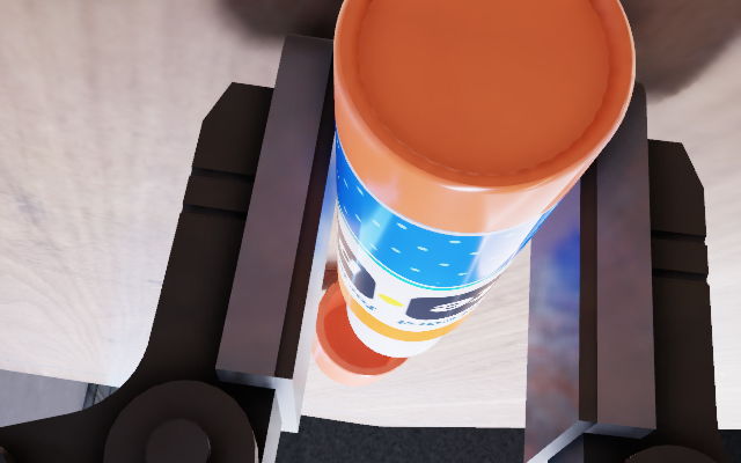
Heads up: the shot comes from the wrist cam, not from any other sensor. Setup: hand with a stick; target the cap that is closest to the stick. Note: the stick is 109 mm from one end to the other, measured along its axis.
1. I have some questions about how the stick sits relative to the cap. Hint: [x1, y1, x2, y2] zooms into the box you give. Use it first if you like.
[290, 180, 540, 430]
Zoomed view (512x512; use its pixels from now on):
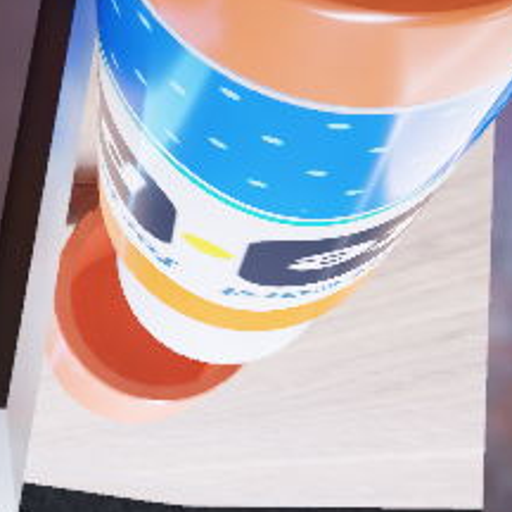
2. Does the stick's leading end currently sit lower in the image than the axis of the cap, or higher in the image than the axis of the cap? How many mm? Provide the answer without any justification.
1.4 mm lower
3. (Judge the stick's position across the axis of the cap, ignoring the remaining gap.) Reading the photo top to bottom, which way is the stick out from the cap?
Toward the bottom
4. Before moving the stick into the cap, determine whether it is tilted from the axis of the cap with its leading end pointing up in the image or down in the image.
down
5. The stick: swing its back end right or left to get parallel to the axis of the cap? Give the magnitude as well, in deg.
4° right
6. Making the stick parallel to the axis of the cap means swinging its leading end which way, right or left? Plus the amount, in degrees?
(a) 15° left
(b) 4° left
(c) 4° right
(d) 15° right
b
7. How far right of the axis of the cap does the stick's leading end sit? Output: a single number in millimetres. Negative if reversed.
2.3
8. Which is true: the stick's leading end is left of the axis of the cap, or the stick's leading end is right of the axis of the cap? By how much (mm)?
2.3 mm right
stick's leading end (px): [224, 255]
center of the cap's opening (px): [162, 292]
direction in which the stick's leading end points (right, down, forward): [-0.03, 0.26, 0.96]
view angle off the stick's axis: 11°
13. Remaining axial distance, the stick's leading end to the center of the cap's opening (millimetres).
Hard to tell when looking along the axis: roughly 32 to 54 mm. A look from the side would settle it.
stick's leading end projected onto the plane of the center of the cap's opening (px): [182, 304]
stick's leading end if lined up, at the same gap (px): [201, 241]
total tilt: 5°
